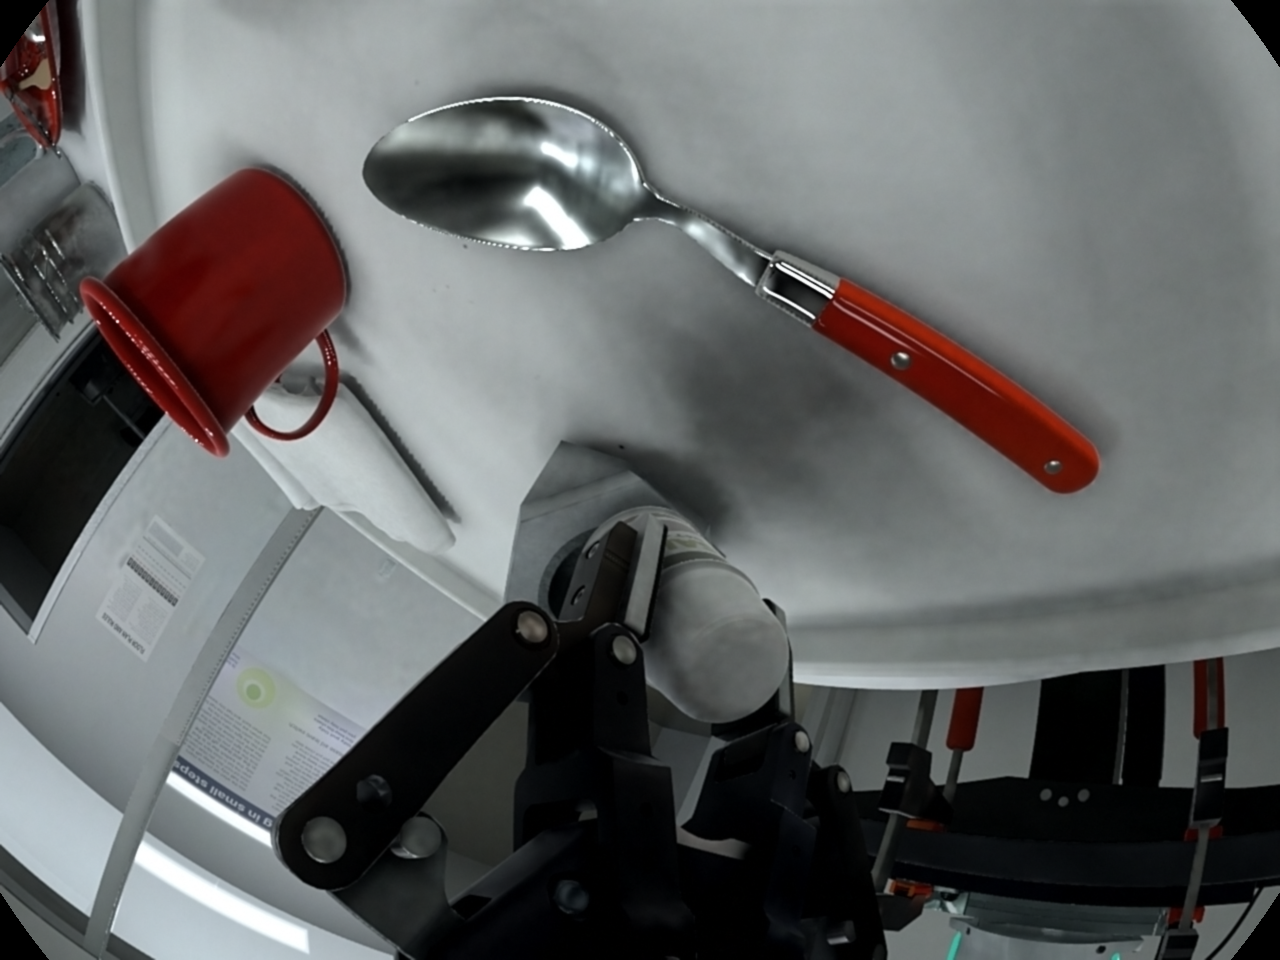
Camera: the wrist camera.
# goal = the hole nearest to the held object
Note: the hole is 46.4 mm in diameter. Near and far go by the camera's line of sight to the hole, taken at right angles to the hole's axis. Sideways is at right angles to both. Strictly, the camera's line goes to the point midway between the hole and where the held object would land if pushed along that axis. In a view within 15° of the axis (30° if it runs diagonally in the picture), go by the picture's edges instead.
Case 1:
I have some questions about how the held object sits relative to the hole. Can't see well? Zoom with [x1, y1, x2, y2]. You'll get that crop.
[450, 360, 780, 690]
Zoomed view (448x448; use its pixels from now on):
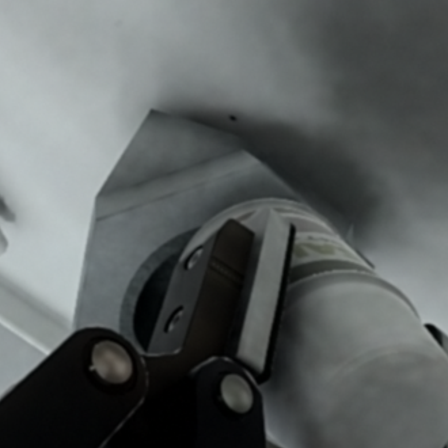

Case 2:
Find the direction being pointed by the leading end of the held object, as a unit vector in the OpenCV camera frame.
[-0.27, -0.14, 0.95]

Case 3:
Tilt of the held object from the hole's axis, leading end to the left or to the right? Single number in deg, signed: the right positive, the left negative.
-3

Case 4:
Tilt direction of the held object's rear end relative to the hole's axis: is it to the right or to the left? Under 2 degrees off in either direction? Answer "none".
right

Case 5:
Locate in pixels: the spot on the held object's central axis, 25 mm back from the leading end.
(297, 325)

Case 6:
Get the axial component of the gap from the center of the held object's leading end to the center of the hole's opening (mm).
5.4

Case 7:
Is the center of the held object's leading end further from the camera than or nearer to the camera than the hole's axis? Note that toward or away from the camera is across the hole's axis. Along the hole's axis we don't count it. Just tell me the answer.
nearer

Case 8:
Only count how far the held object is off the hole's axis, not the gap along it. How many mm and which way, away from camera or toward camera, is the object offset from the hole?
5.2 mm toward the camera.

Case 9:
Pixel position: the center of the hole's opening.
(224, 324)

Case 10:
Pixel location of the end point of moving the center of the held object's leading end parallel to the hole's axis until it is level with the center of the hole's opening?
(259, 282)

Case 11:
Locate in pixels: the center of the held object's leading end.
(264, 289)

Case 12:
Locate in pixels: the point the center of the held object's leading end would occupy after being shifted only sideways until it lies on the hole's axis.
(228, 332)

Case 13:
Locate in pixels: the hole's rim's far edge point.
(265, 391)

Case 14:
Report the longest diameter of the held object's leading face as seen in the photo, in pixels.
185

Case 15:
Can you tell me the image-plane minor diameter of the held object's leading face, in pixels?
168

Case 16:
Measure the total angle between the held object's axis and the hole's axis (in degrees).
3
